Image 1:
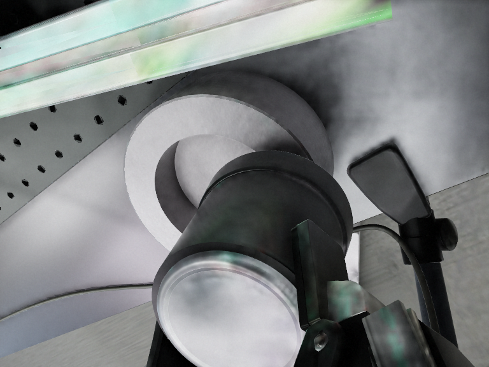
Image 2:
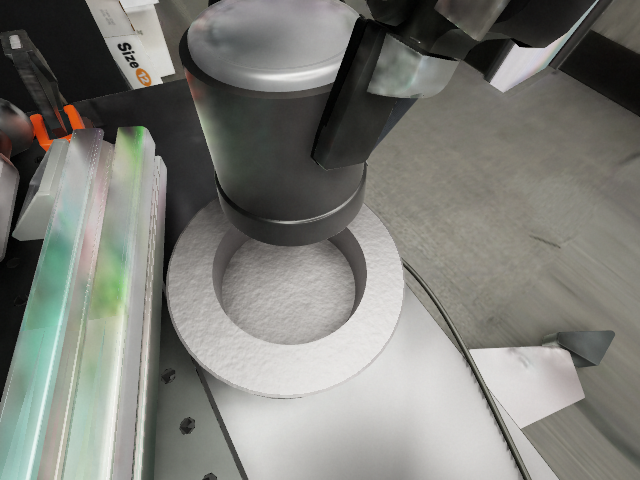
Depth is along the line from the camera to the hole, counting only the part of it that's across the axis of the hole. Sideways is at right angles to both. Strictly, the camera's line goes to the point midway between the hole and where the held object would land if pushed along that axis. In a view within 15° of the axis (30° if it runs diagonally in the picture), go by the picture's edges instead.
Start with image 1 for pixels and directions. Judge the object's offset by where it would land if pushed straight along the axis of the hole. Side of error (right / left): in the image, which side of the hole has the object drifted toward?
Right

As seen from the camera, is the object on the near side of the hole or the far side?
near

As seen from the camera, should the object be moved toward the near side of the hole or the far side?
far

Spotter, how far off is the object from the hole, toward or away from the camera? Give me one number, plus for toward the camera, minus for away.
+18.7 mm

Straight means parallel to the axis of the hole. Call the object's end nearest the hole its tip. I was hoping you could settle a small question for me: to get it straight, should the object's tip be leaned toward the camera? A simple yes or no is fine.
Yes
